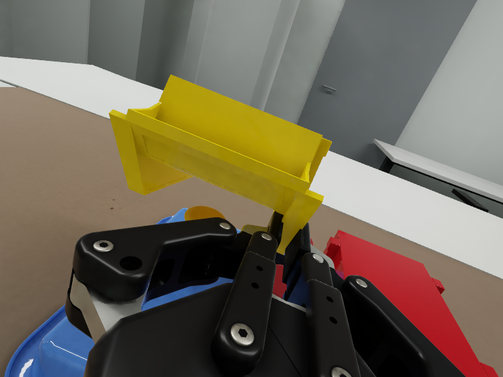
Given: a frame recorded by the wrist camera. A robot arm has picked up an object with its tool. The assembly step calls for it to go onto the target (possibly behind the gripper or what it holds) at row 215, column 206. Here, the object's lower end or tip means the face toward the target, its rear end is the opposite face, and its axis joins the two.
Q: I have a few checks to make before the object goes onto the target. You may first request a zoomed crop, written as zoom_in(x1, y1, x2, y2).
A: zoom_in(50, 60, 330, 340)
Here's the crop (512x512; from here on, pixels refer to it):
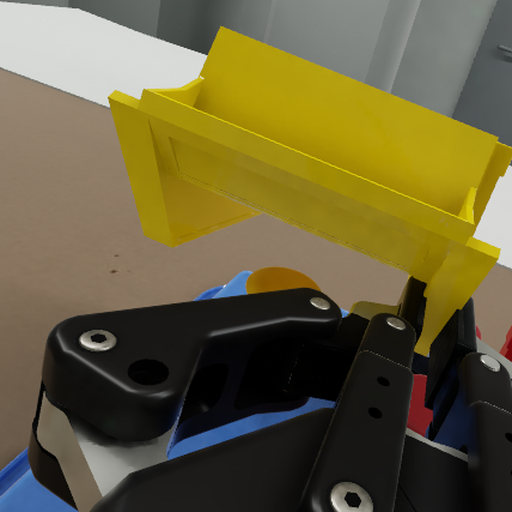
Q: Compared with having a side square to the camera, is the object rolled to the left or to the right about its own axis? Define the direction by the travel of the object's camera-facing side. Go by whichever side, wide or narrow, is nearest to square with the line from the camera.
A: Left
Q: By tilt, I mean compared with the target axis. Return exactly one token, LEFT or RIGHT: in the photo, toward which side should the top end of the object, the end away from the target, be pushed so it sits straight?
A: LEFT
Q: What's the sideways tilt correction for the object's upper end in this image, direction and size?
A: Left, 4°
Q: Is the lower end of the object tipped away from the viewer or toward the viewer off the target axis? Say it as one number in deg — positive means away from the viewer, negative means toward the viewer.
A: -12
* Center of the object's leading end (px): (324, 253)
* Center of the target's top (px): (286, 284)
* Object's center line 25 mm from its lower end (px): (342, 207)
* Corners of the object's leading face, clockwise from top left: (142, 236), (270, 197), (428, 263), (426, 358)
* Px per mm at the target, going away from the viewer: 1.1
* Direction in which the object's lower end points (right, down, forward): [-0.37, 0.91, 0.21]
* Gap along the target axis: 0.0235 m
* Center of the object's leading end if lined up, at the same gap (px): (297, 245)
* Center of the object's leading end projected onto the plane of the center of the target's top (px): (312, 292)
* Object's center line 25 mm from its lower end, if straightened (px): (339, 209)
